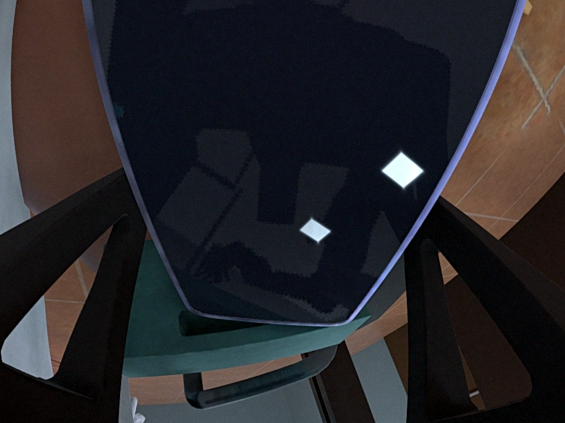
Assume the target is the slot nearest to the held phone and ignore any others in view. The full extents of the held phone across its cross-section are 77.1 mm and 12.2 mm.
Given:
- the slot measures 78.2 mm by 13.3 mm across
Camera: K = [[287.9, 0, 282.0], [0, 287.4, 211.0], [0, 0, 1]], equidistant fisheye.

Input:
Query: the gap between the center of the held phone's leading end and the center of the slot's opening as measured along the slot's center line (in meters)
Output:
0.0031 m
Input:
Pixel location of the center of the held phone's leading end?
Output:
(269, 313)
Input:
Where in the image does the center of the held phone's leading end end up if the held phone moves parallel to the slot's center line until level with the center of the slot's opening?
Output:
(268, 315)
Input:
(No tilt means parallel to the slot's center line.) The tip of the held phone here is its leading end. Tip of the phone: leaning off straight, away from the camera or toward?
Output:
Away
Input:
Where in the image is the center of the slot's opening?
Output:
(258, 313)
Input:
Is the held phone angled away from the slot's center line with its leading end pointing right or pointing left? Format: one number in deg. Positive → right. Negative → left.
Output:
5.4
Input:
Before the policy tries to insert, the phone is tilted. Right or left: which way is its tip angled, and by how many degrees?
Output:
Right, 5.4 degrees
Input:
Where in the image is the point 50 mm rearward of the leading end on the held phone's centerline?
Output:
(274, 258)
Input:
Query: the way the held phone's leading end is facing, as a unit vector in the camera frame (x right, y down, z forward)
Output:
[-0.08, 0.66, 0.74]
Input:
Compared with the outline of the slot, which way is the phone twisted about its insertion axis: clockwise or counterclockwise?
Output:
It's twisted clockwise.
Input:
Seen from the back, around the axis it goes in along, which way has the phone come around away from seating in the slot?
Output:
Clockwise
